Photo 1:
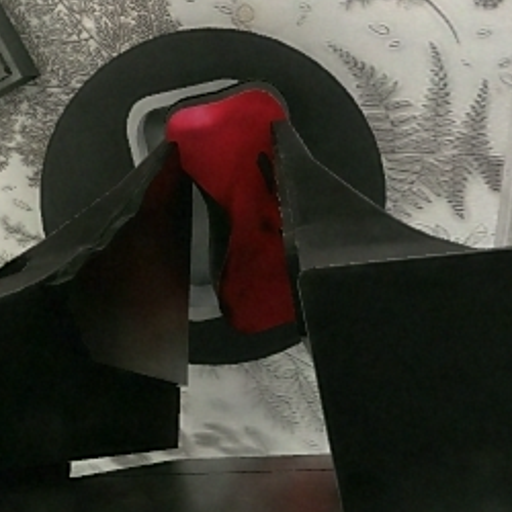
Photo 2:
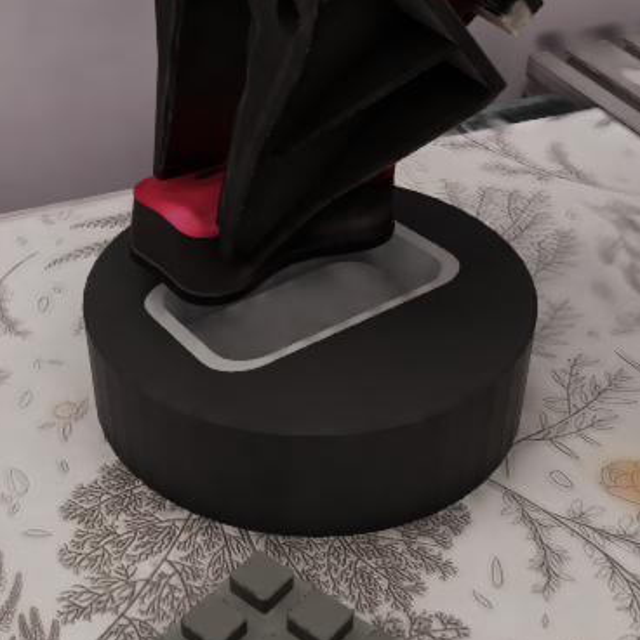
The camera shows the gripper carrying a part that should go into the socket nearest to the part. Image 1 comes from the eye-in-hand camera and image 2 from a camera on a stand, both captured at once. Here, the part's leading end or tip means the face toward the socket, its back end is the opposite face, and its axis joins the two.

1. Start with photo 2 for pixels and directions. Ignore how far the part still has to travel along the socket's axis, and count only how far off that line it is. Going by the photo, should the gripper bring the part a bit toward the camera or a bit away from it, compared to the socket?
A bit toward the camera, 8.3 mm.
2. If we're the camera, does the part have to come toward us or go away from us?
toward us
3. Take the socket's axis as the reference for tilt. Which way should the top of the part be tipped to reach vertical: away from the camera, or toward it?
toward
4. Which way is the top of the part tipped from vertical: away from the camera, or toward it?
away
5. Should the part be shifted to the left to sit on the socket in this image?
No
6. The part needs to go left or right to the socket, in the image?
Right
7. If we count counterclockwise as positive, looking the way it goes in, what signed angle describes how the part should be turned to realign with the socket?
-3°
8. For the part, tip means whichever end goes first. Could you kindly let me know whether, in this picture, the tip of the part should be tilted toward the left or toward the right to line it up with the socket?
The tip should be tilted toward the right.
